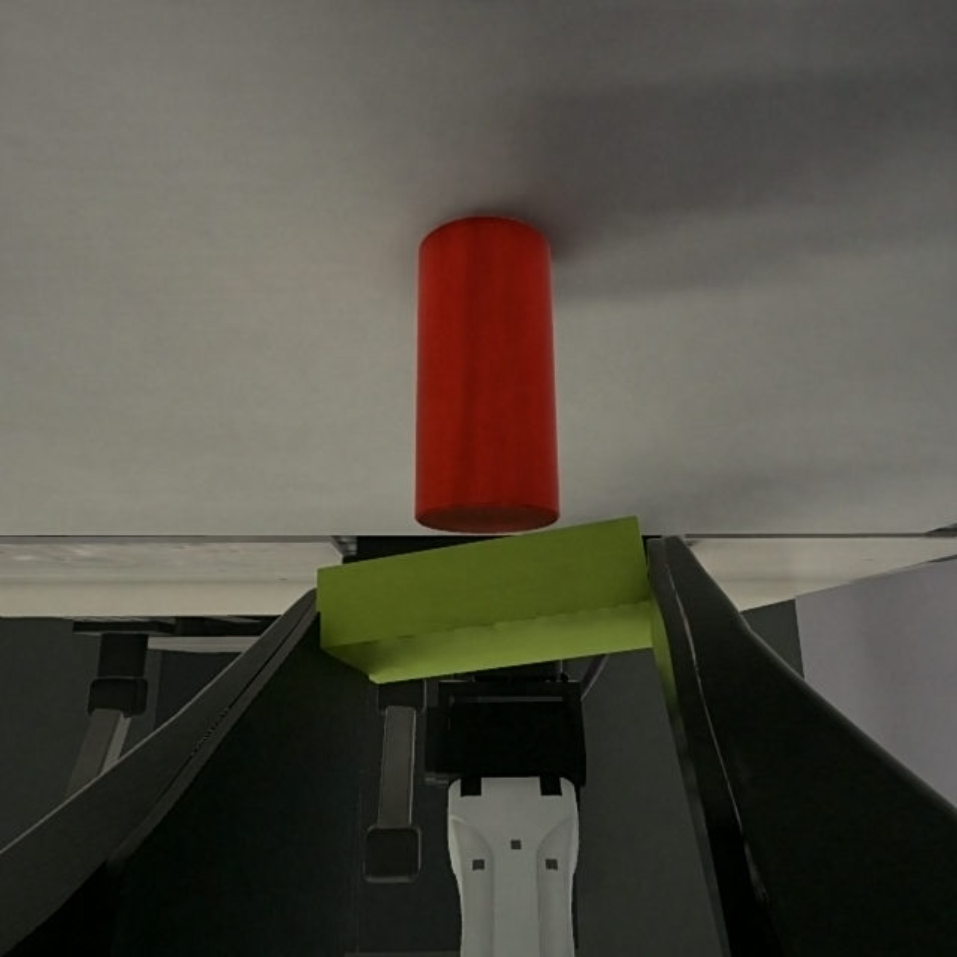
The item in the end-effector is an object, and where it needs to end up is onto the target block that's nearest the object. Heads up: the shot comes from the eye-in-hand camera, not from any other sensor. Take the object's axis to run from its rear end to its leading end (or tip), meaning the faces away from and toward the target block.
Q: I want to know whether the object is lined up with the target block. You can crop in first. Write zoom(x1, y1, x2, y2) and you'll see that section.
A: zoom(310, 380, 860, 930)
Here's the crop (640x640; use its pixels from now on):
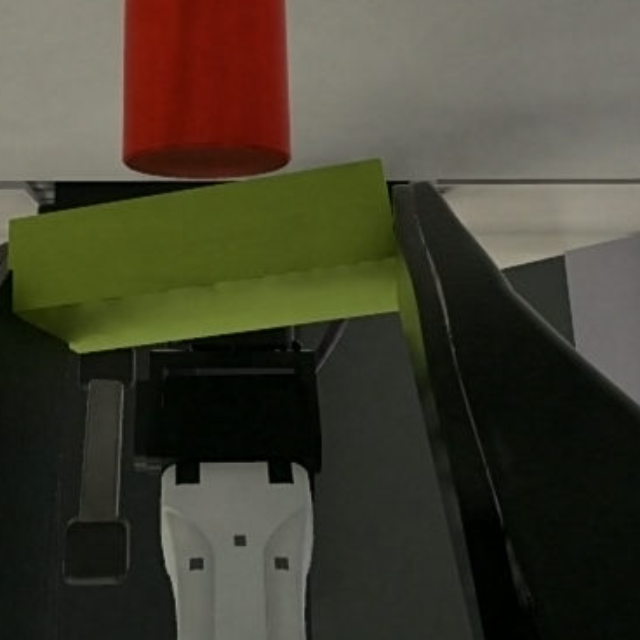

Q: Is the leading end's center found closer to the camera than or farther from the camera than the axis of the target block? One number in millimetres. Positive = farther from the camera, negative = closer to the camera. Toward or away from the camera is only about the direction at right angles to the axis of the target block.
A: -0.2

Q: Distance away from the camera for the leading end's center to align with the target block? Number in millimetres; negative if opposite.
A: +0.2

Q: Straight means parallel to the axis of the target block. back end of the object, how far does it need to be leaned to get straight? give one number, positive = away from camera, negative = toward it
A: +13°

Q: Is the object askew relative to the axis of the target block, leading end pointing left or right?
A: left

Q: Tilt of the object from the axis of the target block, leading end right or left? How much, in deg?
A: 4° left

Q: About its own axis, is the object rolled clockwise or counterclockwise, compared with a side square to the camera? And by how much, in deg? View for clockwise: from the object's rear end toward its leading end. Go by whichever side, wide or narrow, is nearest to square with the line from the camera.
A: 12° counterclockwise

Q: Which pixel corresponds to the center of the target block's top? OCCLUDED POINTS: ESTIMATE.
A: (206, 164)

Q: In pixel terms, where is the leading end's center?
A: (210, 221)

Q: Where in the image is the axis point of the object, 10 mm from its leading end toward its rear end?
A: (215, 289)

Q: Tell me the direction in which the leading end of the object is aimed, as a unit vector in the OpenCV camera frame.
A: [-0.07, -0.88, 0.47]

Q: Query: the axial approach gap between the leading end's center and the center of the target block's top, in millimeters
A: 8.3

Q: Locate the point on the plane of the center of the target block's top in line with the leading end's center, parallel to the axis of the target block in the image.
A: (209, 164)

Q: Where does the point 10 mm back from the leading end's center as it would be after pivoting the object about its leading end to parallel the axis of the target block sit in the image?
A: (211, 292)
